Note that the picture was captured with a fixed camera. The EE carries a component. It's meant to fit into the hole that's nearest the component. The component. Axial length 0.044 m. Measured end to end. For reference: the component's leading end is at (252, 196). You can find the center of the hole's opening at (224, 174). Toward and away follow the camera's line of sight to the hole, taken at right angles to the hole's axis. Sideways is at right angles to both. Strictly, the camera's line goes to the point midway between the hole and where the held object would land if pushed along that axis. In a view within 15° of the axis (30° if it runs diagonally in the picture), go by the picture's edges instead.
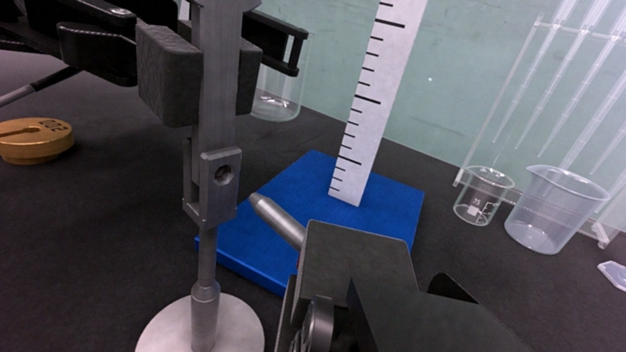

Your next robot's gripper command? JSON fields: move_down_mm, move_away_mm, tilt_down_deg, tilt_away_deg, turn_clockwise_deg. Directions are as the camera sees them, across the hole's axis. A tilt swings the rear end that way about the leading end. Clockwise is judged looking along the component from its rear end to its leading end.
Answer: {"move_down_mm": 0.5, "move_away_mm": 3.4, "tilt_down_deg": 0, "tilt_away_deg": -1, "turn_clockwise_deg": 0}
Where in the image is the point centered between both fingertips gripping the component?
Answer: (339, 263)
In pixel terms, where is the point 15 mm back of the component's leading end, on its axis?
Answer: (292, 231)
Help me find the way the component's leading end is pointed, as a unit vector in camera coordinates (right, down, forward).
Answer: [-0.71, -0.50, 0.50]
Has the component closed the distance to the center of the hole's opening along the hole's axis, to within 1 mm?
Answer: No
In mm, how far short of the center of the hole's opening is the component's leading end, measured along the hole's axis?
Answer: 15.2 mm
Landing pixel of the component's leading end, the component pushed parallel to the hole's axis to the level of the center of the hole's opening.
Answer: (218, 167)
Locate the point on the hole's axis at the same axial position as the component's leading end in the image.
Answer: (257, 203)
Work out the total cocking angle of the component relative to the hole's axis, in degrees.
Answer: 1 degree
